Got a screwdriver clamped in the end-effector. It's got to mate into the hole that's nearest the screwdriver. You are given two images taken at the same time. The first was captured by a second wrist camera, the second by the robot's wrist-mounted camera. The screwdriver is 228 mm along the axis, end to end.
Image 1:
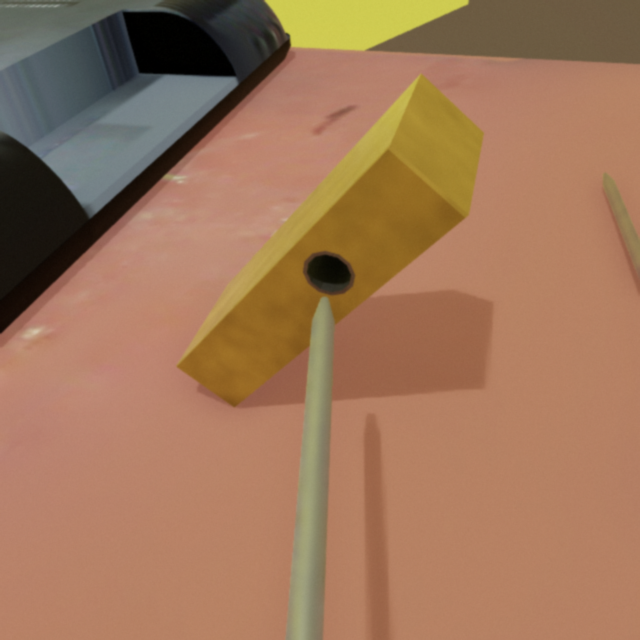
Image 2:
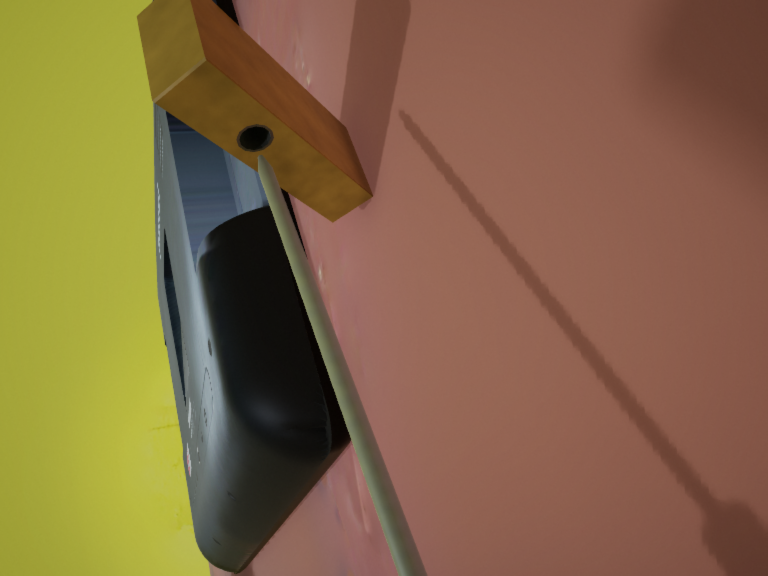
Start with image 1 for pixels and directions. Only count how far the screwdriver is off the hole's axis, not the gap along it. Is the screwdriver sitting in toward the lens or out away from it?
in
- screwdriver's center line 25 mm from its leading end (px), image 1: (318, 392)
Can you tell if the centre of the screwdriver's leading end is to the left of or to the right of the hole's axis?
right
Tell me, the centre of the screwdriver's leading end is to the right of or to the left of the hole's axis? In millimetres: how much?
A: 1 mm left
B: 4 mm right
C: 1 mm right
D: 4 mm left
C
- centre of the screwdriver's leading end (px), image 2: (260, 157)
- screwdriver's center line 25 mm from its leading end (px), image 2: (280, 210)
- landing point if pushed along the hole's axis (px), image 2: (254, 134)
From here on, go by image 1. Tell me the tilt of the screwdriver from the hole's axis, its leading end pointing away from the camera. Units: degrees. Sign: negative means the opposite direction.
7
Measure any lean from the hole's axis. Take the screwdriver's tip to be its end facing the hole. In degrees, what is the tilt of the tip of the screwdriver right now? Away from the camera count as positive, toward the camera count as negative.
+7°
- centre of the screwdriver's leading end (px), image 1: (324, 299)
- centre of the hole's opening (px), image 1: (328, 273)
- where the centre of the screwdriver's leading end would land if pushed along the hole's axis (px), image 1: (336, 272)
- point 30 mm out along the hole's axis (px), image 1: (282, 378)
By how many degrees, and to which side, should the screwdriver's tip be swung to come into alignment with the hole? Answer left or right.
11 degrees, right
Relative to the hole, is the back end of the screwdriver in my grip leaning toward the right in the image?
Yes
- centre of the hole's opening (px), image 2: (255, 138)
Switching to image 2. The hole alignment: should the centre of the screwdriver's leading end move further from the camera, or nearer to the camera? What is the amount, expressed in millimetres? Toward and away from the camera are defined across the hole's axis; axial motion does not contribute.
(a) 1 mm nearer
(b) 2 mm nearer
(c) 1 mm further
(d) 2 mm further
d
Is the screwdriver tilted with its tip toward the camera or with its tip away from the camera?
It's tilted 13° with its tip away from the camera.
